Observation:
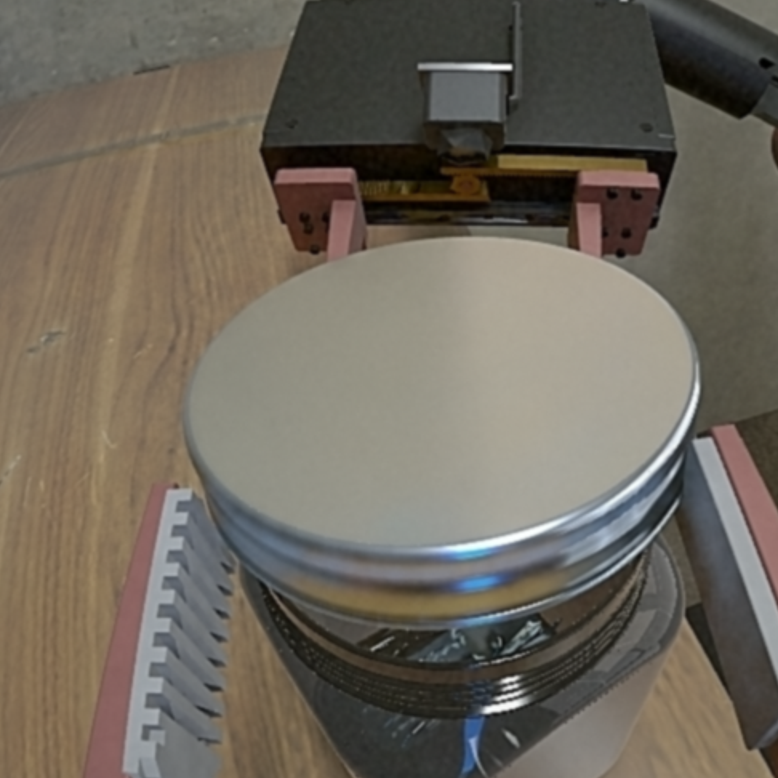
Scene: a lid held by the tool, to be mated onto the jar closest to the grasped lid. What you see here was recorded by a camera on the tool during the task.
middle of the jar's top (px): [447, 477]
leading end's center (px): [446, 427]
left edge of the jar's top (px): [244, 486]
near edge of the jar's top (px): [462, 670]
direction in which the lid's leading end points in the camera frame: [0.04, 0.84, 0.55]
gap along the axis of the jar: 1.40 cm
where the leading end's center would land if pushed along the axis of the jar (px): [449, 478]

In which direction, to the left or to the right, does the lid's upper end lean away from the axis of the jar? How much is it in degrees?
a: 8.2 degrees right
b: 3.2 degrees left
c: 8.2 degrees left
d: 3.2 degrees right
b

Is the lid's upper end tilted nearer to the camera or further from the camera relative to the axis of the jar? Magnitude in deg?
further, 6.7 degrees

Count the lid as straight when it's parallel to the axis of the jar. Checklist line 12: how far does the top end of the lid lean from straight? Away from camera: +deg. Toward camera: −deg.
6.7°
